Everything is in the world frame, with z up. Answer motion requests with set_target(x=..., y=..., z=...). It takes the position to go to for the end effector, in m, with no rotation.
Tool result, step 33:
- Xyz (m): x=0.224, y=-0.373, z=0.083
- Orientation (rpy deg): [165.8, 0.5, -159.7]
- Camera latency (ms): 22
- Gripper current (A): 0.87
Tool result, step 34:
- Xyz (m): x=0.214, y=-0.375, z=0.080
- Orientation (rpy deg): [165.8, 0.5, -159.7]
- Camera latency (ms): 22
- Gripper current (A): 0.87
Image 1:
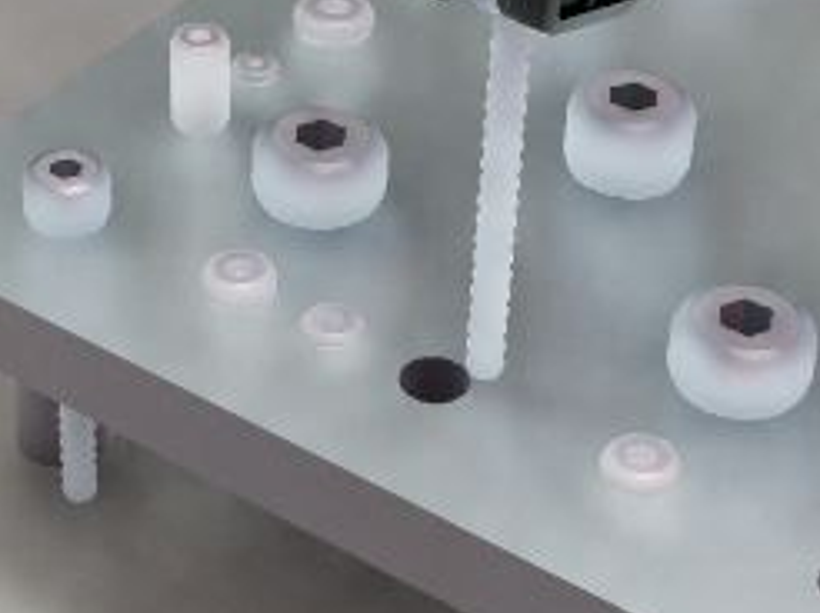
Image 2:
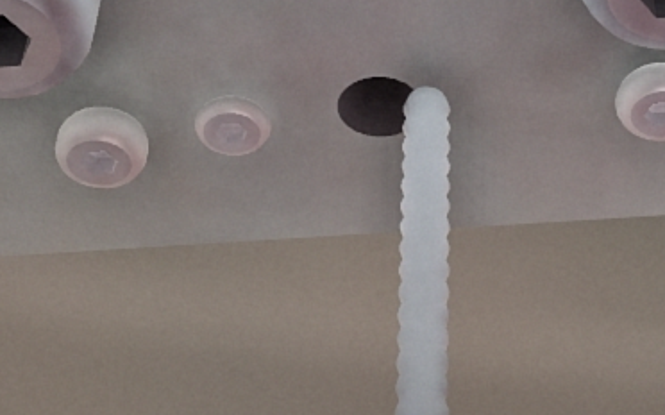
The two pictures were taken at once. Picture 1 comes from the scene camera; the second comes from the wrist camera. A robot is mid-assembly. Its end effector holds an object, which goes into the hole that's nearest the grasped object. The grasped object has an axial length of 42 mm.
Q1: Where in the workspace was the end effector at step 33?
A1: x=0.224, y=-0.373, z=0.083
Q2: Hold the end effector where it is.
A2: set_target(x=0.214, y=-0.375, z=0.080)
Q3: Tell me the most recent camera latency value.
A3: 22 ms
